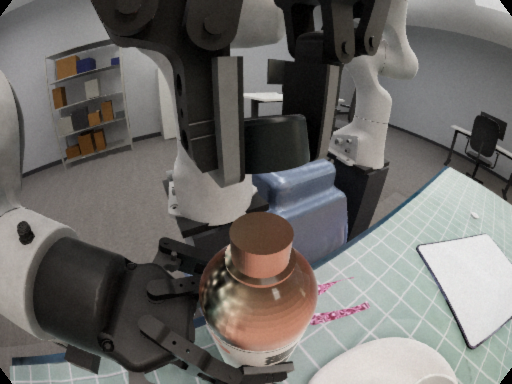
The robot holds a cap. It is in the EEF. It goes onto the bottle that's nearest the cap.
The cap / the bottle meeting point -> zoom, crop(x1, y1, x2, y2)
crop(160, 130, 380, 350)
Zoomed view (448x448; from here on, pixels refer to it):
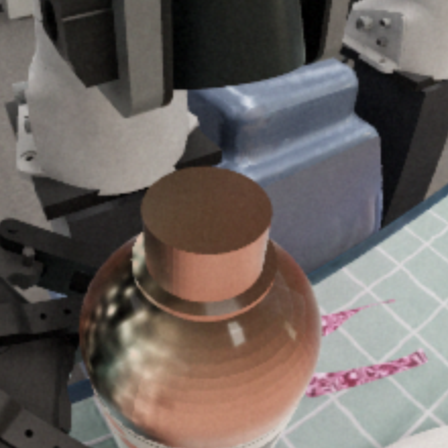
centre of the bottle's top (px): (206, 205)
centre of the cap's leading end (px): (220, 67)
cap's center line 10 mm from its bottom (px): (213, 12)
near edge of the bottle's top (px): (203, 254)
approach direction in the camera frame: [-0.02, 0.85, 0.52]
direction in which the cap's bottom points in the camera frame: [0.13, 0.94, 0.32]
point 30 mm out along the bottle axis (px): (212, 57)
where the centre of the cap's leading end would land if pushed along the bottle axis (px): (215, 174)
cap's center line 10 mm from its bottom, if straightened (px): (222, 14)
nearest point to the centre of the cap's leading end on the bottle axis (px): (211, 91)
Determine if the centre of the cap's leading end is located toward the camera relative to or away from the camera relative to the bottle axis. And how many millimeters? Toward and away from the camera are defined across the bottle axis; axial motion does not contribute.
away, 10 mm
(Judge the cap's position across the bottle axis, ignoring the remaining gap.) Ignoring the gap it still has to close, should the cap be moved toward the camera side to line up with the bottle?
Yes
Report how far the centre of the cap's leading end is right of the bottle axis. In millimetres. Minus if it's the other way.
1
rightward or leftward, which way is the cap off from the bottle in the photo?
rightward
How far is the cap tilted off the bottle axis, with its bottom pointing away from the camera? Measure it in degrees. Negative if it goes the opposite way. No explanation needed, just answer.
-12
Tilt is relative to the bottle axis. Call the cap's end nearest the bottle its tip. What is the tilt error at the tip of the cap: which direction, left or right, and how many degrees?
Right, 9°
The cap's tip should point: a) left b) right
a
